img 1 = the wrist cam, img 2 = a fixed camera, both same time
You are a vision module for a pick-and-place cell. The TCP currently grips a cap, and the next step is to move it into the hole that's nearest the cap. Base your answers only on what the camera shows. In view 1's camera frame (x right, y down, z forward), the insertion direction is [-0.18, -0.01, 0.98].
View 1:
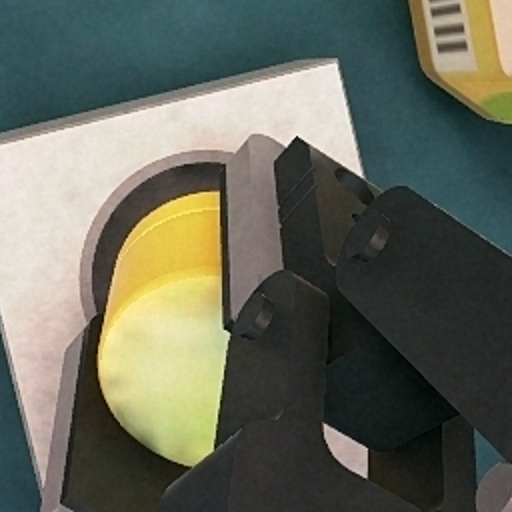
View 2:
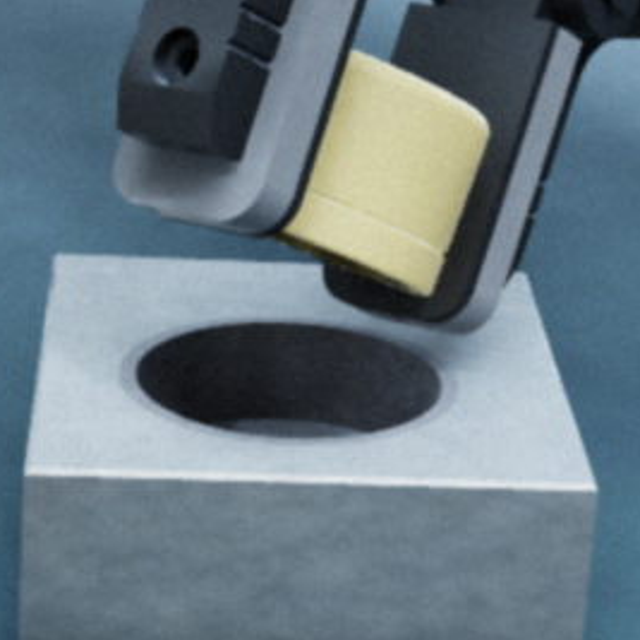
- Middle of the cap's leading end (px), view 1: [226, 288]
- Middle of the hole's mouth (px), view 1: [205, 275]
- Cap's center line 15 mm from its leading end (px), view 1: [218, 351]
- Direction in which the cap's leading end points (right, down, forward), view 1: [0.09, -0.41, 0.91]
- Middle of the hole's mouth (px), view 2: [289, 377]
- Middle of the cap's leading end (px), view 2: [298, 243]
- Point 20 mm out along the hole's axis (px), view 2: [300, 212]
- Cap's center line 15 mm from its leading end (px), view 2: [348, 120]
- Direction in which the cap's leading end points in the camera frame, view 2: [-0.37, 0.92, -0.10]
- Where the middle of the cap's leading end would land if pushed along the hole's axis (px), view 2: [289, 379]
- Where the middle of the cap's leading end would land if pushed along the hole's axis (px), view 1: [204, 271]

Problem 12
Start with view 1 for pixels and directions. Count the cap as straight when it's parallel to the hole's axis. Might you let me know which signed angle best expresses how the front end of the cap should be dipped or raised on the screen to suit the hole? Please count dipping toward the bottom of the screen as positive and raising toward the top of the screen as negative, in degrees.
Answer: +24°

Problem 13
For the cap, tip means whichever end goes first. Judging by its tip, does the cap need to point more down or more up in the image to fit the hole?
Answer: down

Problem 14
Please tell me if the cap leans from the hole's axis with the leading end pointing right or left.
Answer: Right

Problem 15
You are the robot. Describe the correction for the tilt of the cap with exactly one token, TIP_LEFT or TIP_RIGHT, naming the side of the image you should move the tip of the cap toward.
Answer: TIP_LEFT

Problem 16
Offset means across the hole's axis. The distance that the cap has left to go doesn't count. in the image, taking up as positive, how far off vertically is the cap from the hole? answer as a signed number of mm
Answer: +1 mm
